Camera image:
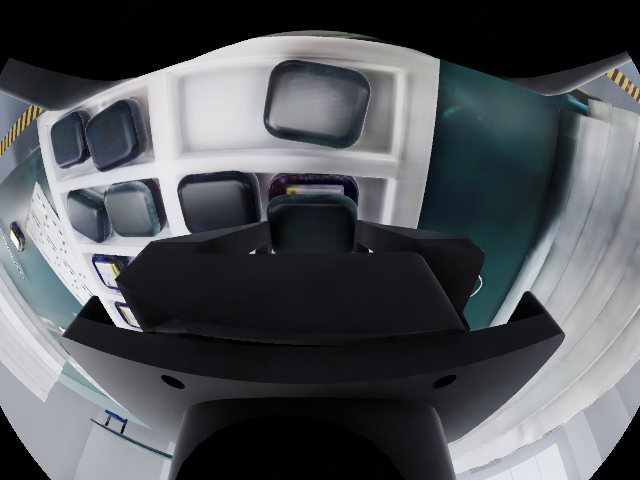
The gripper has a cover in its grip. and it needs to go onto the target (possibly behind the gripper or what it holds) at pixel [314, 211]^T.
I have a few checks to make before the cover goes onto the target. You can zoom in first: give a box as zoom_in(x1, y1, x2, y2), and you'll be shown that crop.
zoom_in(240, 130, 400, 290)
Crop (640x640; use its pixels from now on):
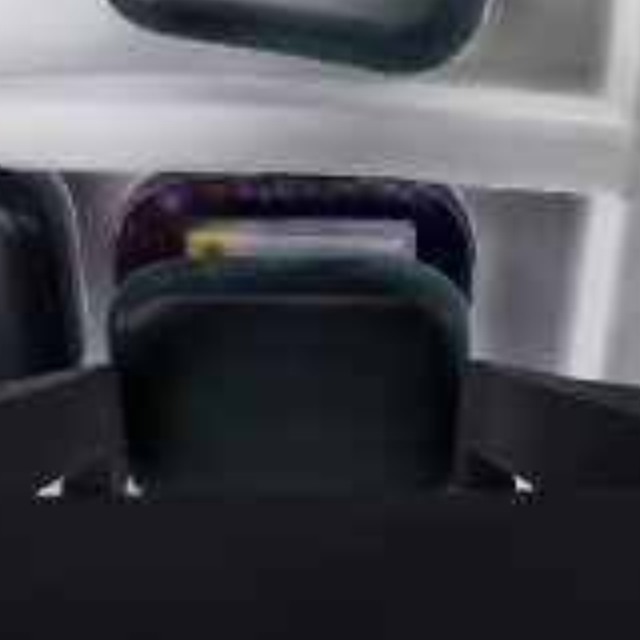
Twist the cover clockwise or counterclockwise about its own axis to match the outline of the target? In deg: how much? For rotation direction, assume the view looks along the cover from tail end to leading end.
2° clockwise
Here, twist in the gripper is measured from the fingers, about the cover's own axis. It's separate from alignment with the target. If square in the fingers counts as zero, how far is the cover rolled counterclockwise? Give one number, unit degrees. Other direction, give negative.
1
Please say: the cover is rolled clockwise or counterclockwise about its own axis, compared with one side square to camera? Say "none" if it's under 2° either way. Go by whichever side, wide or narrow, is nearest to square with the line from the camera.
counterclockwise
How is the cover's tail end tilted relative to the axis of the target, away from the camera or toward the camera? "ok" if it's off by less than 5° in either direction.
ok
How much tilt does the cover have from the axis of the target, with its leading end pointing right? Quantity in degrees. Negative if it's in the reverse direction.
1
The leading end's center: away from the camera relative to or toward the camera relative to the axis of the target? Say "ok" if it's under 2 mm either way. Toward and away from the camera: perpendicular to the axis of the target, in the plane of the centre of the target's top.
away
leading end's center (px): (288, 395)
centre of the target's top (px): (297, 326)
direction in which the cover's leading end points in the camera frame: [0.04, -0.52, 0.85]
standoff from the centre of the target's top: 3 mm
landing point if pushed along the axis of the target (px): (289, 385)
